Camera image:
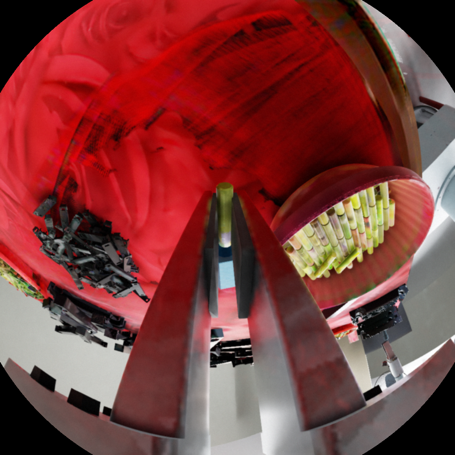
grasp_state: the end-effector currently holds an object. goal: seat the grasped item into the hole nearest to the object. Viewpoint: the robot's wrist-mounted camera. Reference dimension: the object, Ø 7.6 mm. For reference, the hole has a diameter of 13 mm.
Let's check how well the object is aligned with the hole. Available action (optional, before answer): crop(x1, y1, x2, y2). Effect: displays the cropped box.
crop(180, 200, 280, 300)
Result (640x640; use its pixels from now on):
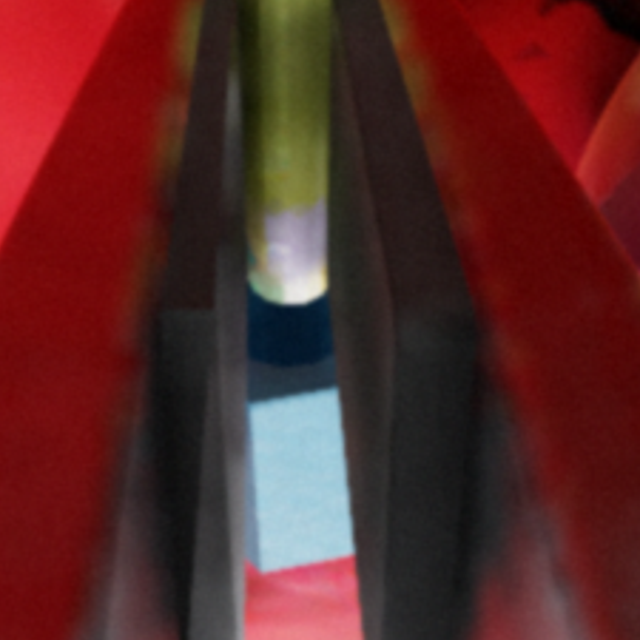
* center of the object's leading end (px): [290, 277]
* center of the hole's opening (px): [288, 312]
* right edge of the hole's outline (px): [358, 311]
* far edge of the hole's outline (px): [288, 260]
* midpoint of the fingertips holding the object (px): [287, 117]
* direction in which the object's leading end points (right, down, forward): [0.00, 0.74, 0.68]
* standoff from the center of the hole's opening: 7 mm
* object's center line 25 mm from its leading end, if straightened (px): [287, 53]
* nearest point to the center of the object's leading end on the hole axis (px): [288, 261]
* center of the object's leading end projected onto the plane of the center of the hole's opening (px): [290, 327]
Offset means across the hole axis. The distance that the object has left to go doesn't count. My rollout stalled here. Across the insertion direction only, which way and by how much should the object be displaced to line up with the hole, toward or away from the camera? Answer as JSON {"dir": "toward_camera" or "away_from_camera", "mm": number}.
{"dir": "away_from_camera", "mm": 2}
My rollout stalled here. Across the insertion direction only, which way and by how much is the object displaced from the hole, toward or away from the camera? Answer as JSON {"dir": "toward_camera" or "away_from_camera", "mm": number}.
{"dir": "toward_camera", "mm": 2}
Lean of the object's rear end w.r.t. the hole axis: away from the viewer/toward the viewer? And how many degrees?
away, 1 degree
